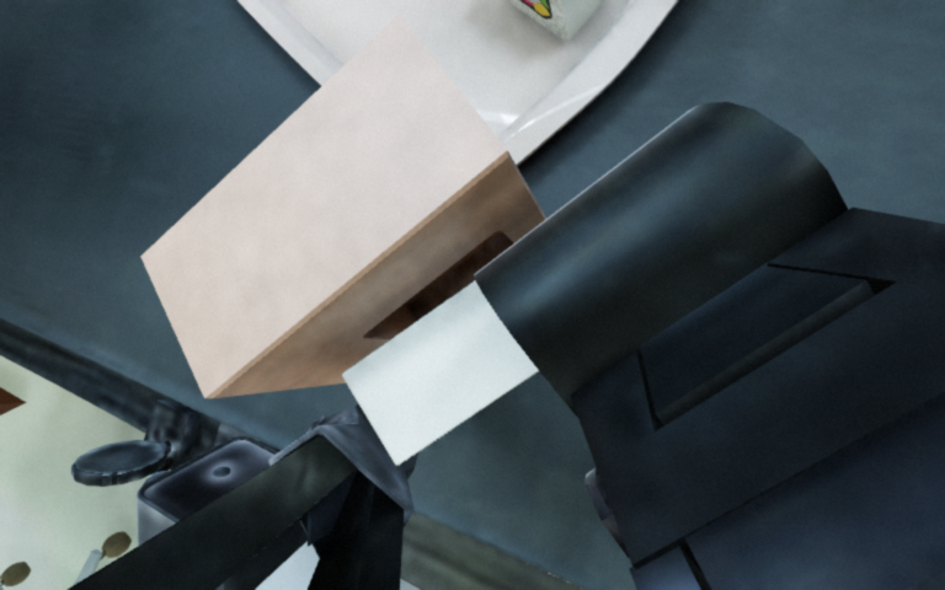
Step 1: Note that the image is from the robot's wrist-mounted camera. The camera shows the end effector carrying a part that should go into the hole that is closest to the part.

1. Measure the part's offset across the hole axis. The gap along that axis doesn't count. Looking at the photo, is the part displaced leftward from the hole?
Yes
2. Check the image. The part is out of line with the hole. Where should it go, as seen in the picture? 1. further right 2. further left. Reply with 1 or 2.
1
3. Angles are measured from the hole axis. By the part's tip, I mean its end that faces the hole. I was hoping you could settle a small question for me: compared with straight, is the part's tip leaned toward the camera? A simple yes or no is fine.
Yes
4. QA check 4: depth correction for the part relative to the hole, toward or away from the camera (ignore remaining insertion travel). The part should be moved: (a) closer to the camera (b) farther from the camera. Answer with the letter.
b
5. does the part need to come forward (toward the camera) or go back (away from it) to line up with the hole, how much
back, 5 mm
